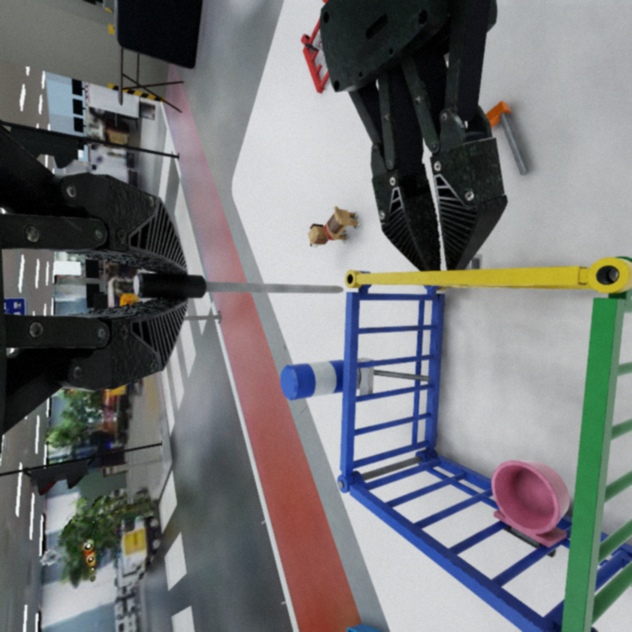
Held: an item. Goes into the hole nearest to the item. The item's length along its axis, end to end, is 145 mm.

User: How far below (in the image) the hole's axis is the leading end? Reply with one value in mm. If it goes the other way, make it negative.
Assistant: 8.4
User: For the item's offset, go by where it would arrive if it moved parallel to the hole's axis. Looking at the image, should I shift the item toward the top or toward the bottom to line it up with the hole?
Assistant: Shift it toward the top of the image.
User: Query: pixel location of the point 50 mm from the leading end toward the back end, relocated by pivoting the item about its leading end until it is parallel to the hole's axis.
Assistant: (283, 288)
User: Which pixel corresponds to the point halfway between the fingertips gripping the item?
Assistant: (175, 286)
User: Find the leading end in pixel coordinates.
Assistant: (341, 289)
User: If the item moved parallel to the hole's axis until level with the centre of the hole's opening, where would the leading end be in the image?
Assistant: (350, 289)
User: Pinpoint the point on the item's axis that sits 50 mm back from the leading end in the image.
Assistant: (288, 288)
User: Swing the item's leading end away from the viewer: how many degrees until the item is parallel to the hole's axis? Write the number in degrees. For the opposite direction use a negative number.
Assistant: -9
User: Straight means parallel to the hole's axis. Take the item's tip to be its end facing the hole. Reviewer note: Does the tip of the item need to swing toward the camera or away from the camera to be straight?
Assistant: The tip needs to swing 9° toward the camera.
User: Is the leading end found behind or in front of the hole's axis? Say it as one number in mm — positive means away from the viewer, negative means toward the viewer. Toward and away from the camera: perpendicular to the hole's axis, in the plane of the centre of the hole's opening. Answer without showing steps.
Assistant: -1.7
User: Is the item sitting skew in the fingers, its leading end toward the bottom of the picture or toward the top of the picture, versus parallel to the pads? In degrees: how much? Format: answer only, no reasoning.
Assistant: 0°
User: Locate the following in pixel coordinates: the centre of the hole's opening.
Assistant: (349, 279)
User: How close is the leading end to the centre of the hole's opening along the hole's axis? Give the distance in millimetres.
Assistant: 8.5 mm
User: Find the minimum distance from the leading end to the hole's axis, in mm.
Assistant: 8.5 mm
